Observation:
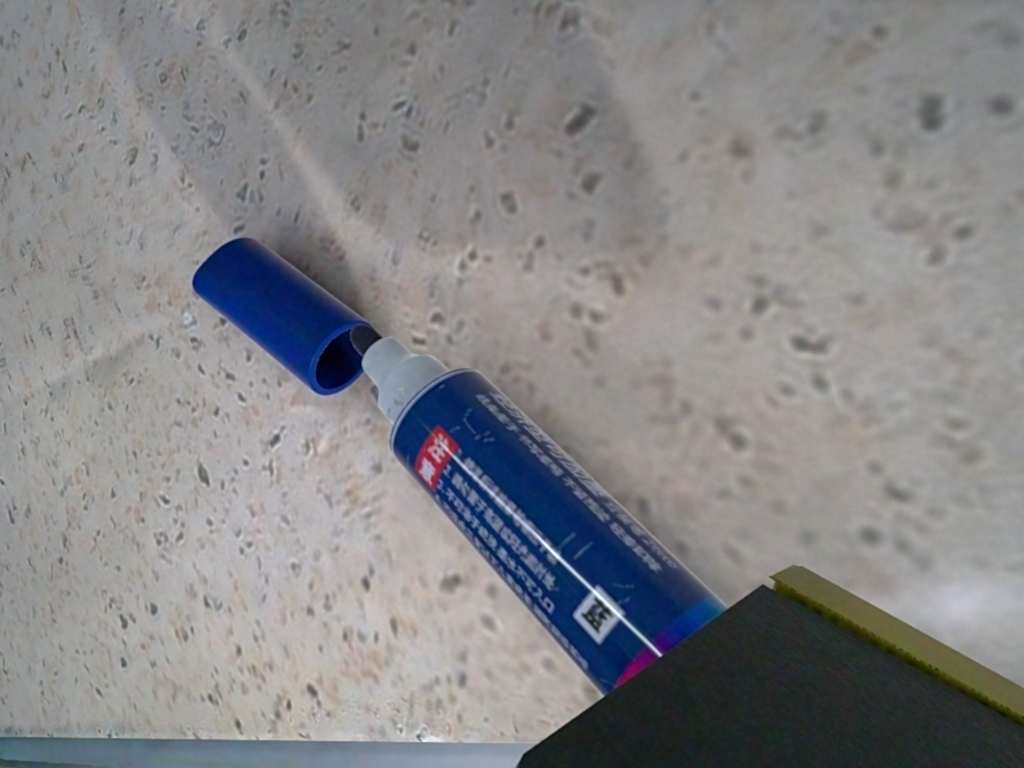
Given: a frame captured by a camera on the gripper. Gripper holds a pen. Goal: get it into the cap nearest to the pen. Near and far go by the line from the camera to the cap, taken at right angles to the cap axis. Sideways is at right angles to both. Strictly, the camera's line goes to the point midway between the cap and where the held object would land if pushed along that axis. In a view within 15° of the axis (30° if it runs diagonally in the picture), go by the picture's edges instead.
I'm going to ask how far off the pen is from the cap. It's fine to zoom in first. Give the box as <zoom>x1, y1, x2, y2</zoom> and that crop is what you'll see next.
<zoom>220, 180, 550, 510</zoom>
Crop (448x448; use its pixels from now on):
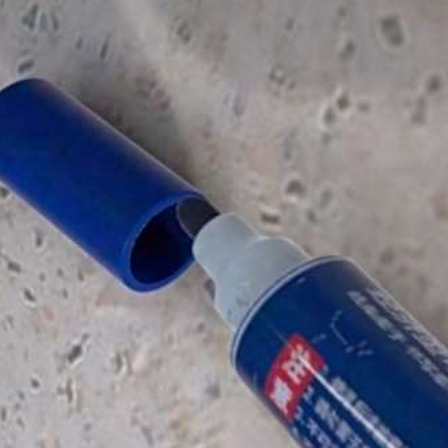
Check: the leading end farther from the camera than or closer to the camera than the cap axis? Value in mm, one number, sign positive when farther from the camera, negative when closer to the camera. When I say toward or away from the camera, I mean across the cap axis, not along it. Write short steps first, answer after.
Leading end at (183, 201), cap at (168, 243)
Gap along the axis ≈ 3.8 mm
Pushed straight in, it lands at (163, 186)
Its miss has a component of 39.7 px closer to the camera
Scale that way ≈ 4.63 px/mm
Offset = 39.7 / 4.63 = 8.6 mm
=> -8.6
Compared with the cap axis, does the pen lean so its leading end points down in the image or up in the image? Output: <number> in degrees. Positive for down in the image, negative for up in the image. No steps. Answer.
-7
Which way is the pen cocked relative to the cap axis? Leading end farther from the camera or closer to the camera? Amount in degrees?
Farther, 4 deg
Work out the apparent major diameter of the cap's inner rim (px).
96 px
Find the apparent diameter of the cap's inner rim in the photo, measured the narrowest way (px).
55 px
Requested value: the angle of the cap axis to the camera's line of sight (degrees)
56 deg
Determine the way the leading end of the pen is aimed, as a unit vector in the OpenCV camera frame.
[-0.63, -0.60, 0.50]
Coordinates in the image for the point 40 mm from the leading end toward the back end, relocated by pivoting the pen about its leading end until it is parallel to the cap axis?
(425, 386)
